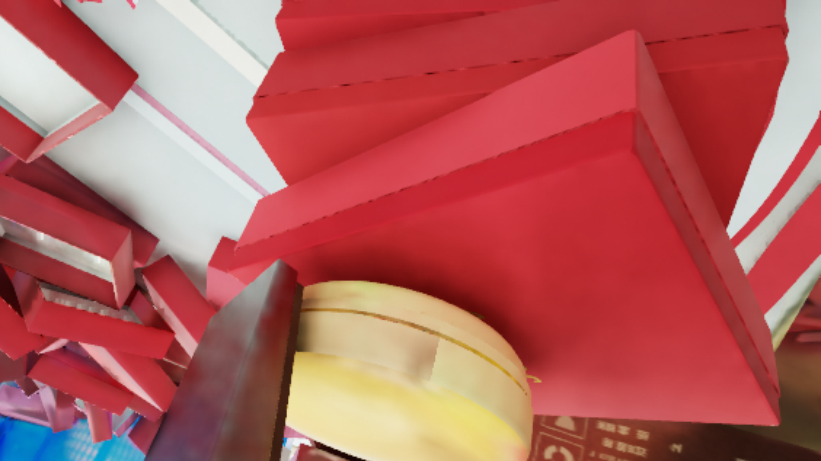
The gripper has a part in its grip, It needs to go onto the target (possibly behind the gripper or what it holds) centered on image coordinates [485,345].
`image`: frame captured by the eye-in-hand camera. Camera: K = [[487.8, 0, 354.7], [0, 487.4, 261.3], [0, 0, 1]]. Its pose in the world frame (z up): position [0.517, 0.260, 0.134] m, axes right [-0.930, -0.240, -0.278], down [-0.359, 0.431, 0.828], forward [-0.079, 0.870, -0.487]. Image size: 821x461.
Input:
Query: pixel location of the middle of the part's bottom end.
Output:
[394, 352]
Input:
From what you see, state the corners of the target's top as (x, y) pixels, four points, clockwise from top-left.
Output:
[222, 272], [635, 147], [784, 429], [435, 411]
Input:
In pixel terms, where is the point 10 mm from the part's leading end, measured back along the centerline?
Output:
[382, 394]
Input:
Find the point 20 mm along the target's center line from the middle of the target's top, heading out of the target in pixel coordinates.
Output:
[471, 434]
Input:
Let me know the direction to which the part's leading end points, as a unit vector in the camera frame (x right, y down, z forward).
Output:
[0.28, -0.78, 0.56]
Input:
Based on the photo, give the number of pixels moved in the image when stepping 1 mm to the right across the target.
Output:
4.6
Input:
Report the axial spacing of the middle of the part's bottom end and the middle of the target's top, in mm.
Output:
7.3 mm
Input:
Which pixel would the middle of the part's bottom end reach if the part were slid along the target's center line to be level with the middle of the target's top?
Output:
[401, 323]
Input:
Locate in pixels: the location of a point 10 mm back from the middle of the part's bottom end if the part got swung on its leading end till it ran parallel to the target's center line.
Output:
[382, 395]
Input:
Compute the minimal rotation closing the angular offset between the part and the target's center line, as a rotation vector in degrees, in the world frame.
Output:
[-5, -2, 0]
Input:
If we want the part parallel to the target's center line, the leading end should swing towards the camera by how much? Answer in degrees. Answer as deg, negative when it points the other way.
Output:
4.9
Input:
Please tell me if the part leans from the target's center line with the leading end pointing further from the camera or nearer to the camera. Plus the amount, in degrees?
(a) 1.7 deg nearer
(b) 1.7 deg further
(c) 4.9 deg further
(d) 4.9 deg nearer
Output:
c
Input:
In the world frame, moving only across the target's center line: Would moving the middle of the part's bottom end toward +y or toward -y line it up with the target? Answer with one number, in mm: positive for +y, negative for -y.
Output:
-4.8
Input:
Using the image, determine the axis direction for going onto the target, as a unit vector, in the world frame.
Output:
[0.00, 0.00, -1.00]
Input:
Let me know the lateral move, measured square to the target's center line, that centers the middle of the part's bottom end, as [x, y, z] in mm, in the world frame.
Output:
[-18.7, -4.8, 0.0]
